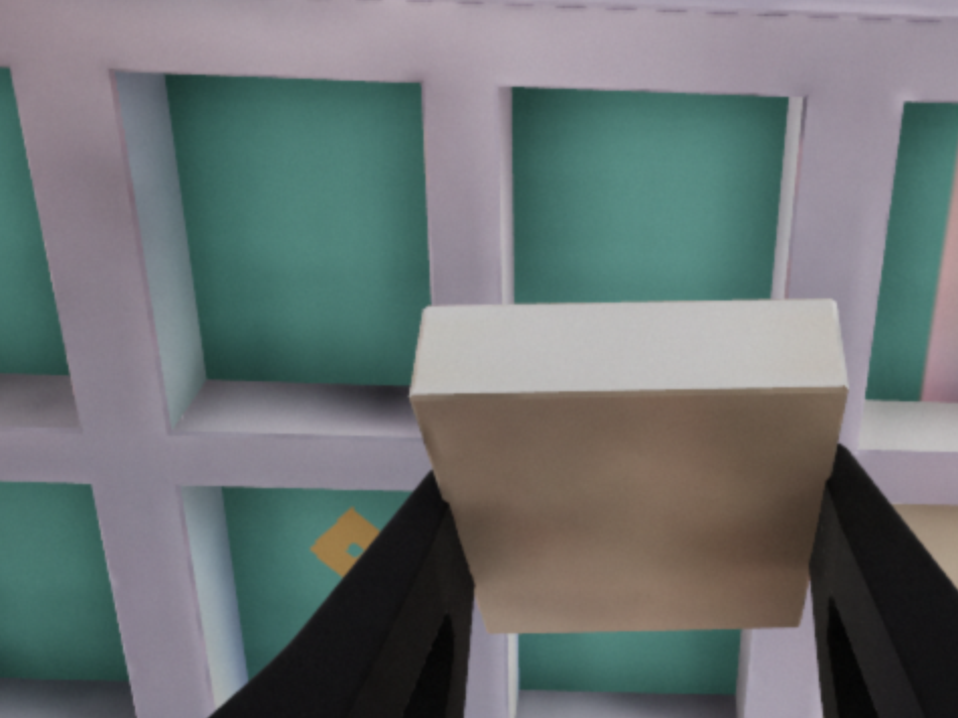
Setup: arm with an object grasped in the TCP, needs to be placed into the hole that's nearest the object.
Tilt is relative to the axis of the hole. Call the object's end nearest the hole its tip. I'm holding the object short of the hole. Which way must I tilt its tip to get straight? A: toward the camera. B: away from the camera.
B
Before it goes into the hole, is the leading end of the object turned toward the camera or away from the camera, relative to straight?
toward
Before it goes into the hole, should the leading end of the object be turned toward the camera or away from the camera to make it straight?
away
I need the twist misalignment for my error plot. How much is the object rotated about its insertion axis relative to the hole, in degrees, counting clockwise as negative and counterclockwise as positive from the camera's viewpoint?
3.2°
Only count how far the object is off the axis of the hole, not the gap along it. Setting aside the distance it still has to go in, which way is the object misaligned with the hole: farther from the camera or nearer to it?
Nearer
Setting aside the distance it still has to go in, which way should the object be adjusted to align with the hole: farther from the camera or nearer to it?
Farther
